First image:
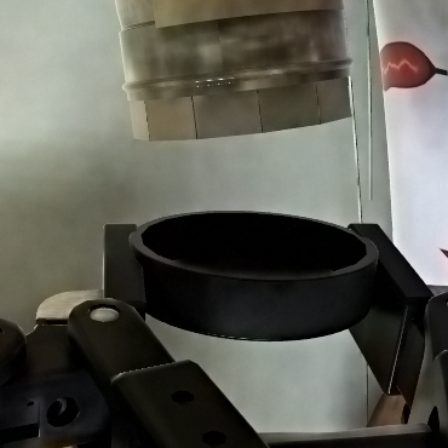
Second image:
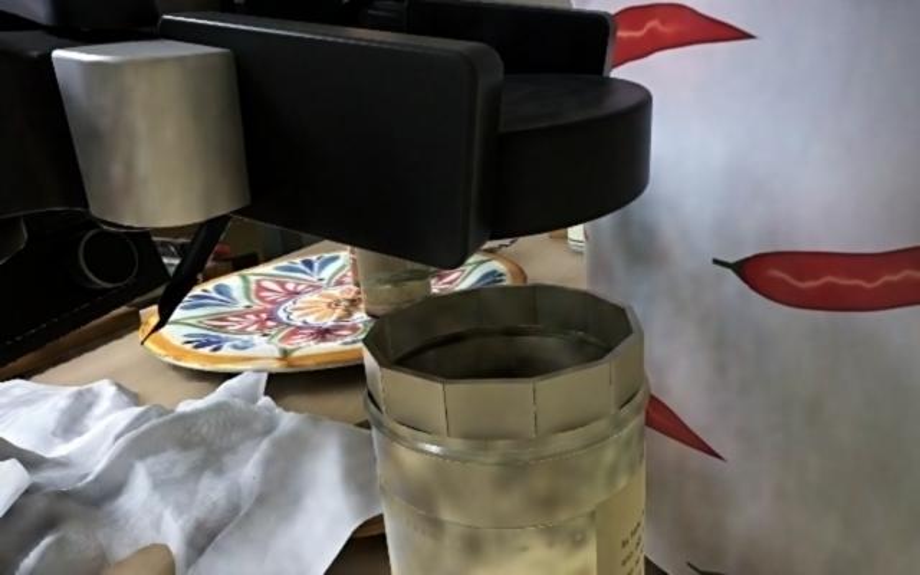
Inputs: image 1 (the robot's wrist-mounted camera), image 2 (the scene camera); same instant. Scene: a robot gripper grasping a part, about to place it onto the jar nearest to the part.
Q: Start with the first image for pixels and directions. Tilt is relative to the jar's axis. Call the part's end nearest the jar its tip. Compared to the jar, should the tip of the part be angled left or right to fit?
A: Left.
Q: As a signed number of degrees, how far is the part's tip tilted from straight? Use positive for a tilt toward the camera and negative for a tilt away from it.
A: +2.6°
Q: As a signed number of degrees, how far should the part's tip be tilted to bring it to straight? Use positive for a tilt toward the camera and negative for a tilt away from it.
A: -2.6°
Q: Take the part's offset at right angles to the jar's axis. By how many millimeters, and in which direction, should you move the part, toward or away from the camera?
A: 2.4 mm away from the camera
